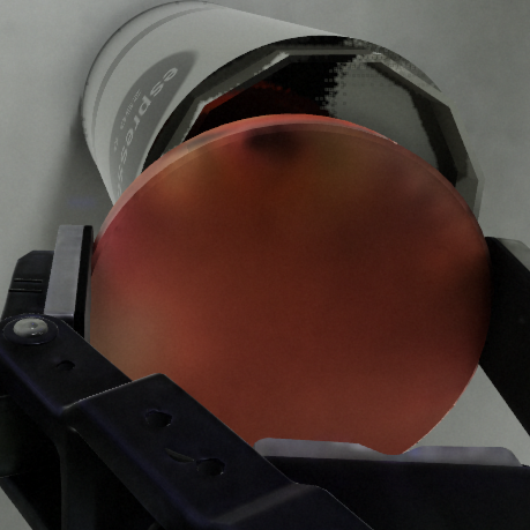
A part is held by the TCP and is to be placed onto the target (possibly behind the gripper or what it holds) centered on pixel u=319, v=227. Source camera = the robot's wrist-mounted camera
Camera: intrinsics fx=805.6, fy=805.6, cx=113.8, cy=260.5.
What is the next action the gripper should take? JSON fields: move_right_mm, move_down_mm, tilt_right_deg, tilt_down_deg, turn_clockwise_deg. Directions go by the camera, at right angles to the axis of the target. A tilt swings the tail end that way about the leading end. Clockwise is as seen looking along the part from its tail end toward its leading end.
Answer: {"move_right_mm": 10.4, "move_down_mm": -13.4, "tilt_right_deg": 7, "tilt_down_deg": -2, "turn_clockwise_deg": 0}

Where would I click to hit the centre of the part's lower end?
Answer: [275, 305]

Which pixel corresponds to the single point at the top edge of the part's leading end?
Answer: [291, 113]

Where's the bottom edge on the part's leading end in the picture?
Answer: [261, 464]

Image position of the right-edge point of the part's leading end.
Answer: [467, 305]

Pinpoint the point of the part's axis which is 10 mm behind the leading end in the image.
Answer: [285, 328]

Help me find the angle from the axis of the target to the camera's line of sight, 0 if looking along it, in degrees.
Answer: 28°

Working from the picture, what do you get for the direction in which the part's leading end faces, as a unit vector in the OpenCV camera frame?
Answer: [-0.01, -0.39, 0.92]

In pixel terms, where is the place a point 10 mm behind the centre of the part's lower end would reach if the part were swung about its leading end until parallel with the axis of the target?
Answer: [291, 326]

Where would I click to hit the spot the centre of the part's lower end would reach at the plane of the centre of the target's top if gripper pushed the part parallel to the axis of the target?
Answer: [264, 291]

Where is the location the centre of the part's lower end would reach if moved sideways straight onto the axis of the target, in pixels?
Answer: [332, 238]
